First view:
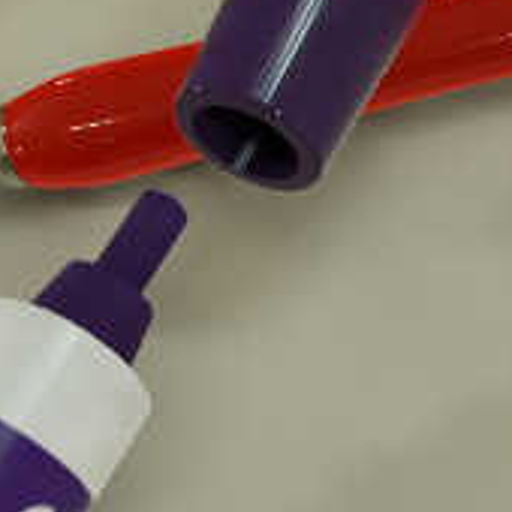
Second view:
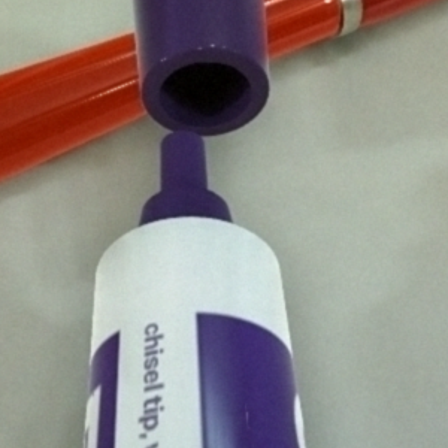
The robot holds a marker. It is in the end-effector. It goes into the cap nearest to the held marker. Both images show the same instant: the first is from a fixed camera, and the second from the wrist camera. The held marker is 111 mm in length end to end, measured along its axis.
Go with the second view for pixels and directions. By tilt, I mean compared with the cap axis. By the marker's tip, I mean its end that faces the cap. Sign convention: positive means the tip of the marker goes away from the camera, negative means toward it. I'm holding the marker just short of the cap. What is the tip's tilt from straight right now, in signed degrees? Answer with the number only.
6

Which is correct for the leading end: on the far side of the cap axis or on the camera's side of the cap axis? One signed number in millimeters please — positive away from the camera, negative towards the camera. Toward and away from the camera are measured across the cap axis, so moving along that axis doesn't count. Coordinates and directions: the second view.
-2.1
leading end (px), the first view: [174, 192]
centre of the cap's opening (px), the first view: [245, 143]
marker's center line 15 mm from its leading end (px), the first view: [91, 319]
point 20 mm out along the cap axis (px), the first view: [149, 321]
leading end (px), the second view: [182, 134]
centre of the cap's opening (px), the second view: [205, 95]
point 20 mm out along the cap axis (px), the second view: [216, 236]
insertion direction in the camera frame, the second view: [-0.02, -0.69, 0.73]
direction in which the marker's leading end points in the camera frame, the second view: [-0.01, -0.61, 0.79]
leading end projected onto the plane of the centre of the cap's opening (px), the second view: [179, 85]
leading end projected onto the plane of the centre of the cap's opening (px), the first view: [211, 126]
